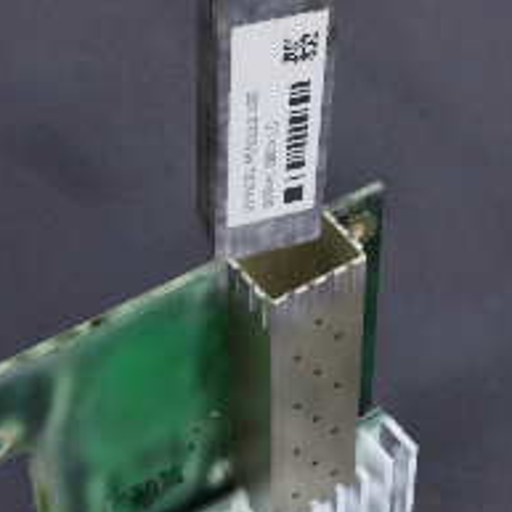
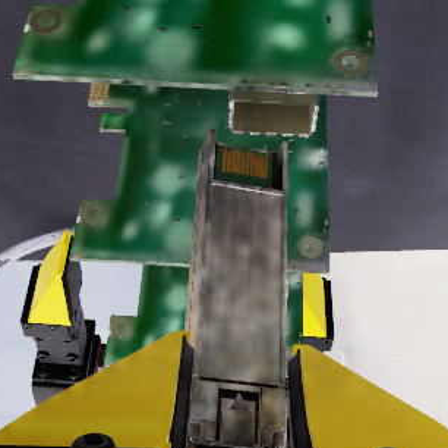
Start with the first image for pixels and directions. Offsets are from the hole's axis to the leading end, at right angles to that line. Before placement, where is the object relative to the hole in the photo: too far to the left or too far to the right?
It's too far to the left.
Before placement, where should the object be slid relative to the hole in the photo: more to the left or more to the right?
It should be slid more to the right.
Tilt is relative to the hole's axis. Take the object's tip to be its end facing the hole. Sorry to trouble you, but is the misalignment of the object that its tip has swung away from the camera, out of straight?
Yes
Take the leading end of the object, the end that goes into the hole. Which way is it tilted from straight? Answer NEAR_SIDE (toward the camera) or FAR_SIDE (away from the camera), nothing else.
FAR_SIDE
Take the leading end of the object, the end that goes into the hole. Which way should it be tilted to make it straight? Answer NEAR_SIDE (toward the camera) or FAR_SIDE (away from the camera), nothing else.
NEAR_SIDE
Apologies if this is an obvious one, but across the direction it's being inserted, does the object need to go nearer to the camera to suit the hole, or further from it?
further
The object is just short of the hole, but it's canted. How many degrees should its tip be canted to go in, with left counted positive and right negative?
-2°
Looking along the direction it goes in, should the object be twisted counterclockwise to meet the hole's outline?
Yes.
